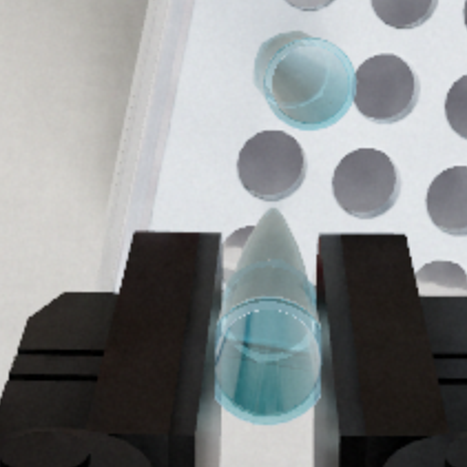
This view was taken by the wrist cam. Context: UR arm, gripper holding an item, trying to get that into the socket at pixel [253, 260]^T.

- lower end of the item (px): (273, 214)
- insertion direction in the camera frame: [-0.12, 0.00, 0.99]
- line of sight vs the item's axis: 8.6 deg
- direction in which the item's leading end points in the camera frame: [-0.02, 0.00, 1.00]
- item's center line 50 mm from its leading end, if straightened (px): (329, 302)
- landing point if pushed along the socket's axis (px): (272, 213)
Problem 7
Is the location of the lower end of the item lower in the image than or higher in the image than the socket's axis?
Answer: higher
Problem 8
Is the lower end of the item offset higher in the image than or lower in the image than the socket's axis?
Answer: higher
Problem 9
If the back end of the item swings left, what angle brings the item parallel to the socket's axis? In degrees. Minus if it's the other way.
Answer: -5.7
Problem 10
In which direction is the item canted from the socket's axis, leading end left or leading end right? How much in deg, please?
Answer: right, 5.7 deg
